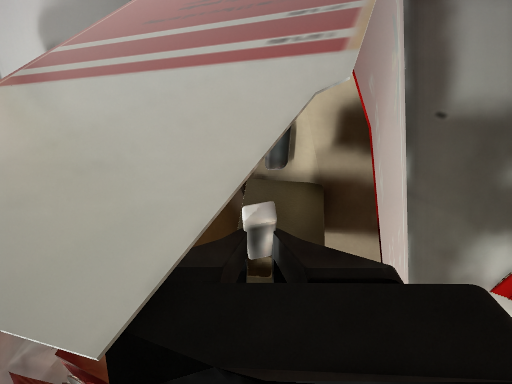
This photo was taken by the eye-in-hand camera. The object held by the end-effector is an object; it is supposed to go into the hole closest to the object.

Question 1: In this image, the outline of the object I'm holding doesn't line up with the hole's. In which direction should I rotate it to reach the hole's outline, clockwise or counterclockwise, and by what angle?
Clockwise, 12.2°.
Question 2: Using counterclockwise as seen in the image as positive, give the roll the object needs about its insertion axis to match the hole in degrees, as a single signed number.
-12.2
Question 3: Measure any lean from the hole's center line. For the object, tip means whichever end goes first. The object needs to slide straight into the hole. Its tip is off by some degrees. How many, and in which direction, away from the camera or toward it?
6.7 degrees, away from the camera.
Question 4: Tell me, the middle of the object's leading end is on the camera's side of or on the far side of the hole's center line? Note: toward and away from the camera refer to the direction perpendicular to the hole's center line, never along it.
Camera's side
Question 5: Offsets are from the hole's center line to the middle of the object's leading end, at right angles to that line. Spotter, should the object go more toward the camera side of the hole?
No
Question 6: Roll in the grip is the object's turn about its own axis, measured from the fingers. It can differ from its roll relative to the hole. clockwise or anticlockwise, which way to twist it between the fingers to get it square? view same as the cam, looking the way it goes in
clockwise
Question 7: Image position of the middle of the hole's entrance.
(258, 266)
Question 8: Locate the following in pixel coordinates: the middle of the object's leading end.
(258, 249)
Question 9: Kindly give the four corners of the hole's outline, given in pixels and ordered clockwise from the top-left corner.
(246, 255), (272, 257), (270, 277), (243, 275)
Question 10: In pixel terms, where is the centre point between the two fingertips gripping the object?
(259, 243)
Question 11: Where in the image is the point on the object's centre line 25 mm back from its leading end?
(258, 215)
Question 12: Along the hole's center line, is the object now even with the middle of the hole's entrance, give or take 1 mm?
No
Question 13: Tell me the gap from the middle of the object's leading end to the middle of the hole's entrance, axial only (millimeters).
16.9 mm
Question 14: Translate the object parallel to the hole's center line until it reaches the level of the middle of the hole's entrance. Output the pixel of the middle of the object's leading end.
(258, 272)
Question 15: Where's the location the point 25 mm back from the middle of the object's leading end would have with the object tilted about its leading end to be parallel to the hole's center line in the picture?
(257, 209)
